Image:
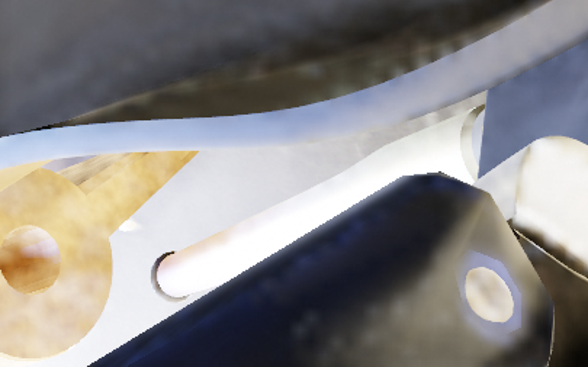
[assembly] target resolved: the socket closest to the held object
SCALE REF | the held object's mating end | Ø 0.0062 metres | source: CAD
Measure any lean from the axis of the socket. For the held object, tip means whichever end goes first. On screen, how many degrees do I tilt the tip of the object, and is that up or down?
2°, up

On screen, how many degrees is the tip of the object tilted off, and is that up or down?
2°, down

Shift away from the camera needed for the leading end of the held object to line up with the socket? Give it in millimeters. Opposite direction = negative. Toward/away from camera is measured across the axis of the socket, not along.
-10.1

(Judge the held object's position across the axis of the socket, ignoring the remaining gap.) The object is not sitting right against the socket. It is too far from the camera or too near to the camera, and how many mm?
Too far from the camera, by 10.1 mm.

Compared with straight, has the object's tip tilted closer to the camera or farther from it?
Farther from the camera.
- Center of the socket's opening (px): (30, 260)
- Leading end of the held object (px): (172, 278)
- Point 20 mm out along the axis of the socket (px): (142, 220)
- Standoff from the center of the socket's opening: 10.0 mm
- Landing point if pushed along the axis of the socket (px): (117, 295)
